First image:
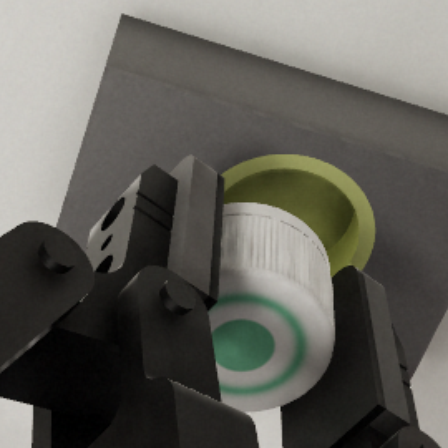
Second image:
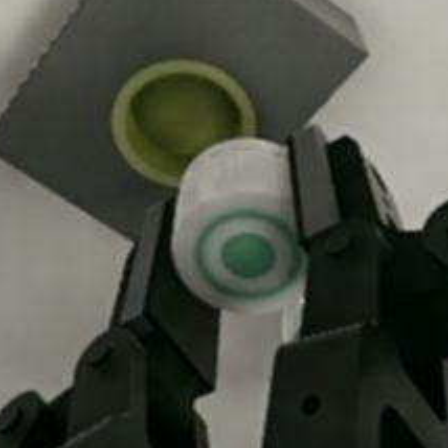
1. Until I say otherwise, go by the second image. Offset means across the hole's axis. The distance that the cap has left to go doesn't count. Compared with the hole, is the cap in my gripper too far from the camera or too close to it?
It's too close to the camera.

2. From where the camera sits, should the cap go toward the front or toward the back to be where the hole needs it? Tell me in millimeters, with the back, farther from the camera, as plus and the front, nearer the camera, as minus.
+3 mm

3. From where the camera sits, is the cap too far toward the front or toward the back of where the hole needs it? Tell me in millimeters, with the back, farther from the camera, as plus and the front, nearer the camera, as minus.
-3 mm

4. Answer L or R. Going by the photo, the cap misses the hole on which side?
R

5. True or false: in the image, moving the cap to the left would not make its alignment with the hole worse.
True
